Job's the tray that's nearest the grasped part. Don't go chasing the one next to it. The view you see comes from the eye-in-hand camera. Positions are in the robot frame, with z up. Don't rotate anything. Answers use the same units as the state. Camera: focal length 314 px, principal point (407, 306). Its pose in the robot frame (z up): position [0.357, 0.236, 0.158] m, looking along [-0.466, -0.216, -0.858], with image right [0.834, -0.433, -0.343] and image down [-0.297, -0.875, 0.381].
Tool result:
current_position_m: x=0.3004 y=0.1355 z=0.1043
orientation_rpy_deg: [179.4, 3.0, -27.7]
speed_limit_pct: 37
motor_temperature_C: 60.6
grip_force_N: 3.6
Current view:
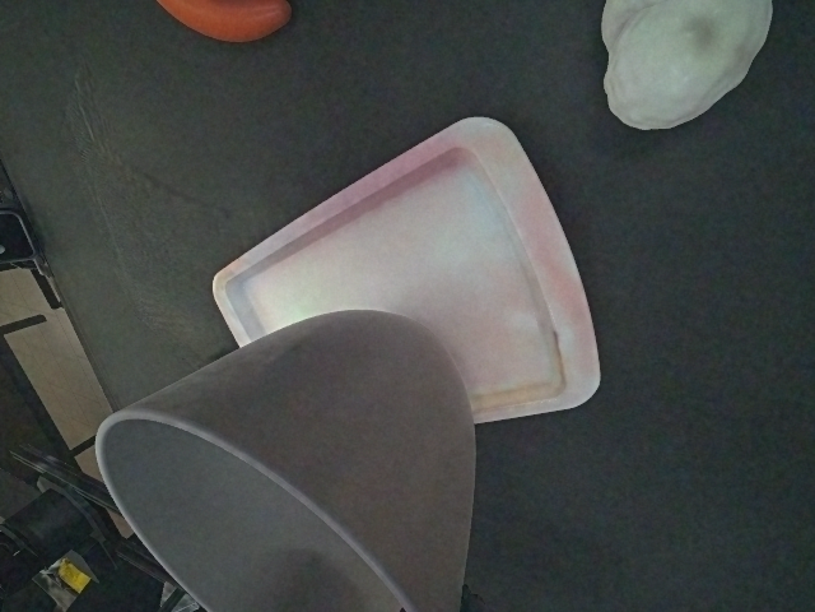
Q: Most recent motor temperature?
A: 60.6 C
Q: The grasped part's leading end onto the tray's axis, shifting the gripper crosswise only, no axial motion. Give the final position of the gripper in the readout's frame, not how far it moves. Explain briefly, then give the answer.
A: Now at x=0.3004 y=0.1355 z=0.1043
Move by x=-0.0063 y=0.0265 z=0.0000
x: 0.3004 - 0.0063 = 0.2941
y: 0.1355 + 0.0265 = 0.1620
z: 0.1043 + 0.0000 = 0.1043
=> x=0.2941 y=0.1620 z=0.1043
